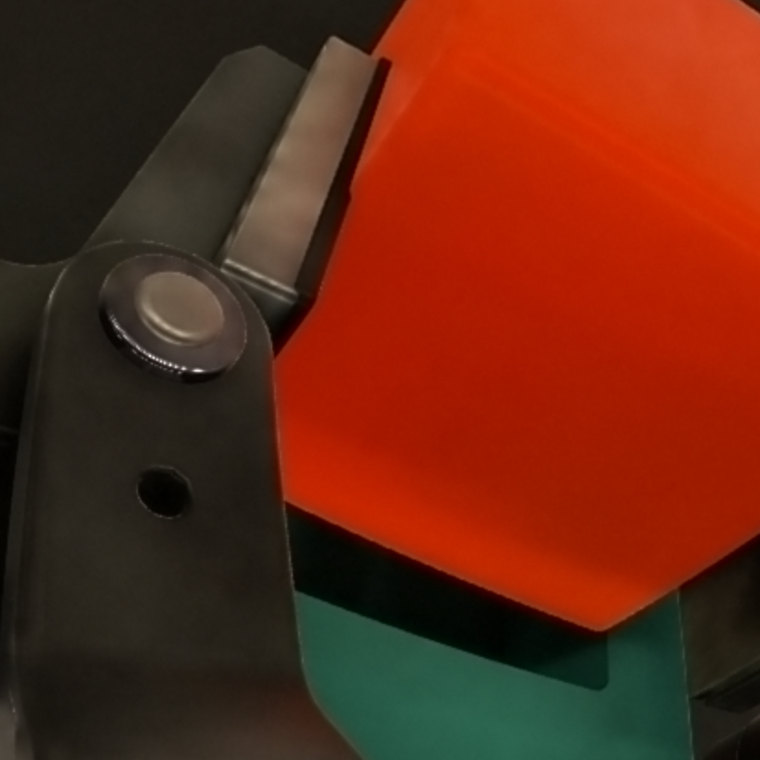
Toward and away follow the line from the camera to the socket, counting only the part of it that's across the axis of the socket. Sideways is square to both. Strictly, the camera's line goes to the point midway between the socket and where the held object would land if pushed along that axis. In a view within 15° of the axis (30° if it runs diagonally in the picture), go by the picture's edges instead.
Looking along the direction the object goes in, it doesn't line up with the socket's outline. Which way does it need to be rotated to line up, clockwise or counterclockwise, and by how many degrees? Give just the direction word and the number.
counterclockwise 2
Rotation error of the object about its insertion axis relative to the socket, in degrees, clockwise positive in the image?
+2
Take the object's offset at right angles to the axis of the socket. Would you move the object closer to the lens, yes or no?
Yes
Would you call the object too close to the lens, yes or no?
No
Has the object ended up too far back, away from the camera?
Yes
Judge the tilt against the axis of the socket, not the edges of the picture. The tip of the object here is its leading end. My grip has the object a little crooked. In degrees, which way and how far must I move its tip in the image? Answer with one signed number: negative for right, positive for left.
-3°
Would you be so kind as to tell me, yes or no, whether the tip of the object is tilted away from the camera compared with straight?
Yes
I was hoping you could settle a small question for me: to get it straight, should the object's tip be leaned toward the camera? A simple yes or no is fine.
Yes
